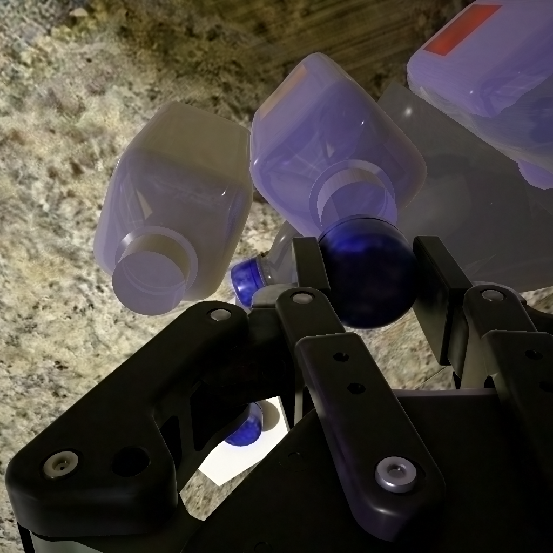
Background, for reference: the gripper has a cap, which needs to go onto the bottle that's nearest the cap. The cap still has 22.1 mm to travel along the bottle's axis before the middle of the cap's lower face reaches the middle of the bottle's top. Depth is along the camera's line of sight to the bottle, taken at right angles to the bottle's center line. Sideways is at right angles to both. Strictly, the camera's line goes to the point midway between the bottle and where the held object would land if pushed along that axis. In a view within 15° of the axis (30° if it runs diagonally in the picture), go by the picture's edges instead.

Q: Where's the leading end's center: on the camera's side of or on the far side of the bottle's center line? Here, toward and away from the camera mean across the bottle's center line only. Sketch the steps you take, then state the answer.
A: Leading end at x=359, y=260, bottle at x=359, y=218
Gap along the axis ≈ 22.1 mm
Pushed straight on, it lands at x=349, y=233
Its miss has a component of 10.1 px away from the camera
Scale that way ≈ 2.67 px/mm
Offset = 10.1 / 2.67 = 3.8 mm
Final answer: far side
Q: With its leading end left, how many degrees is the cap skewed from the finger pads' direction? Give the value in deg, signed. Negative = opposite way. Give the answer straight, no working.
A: 0
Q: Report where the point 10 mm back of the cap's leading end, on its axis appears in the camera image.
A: x=364, y=274
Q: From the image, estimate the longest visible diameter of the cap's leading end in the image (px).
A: 100
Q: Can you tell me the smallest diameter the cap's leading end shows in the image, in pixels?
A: 89
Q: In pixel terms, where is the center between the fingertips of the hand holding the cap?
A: x=361, y=266
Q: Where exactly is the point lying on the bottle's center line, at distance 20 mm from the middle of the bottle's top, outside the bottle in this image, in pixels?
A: x=369, y=241
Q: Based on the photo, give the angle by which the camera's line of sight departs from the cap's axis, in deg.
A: 26
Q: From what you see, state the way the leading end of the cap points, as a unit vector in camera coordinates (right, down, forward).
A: [-0.02, -0.43, 0.90]
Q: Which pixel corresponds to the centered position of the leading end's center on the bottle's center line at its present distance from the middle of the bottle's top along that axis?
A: x=370, y=244
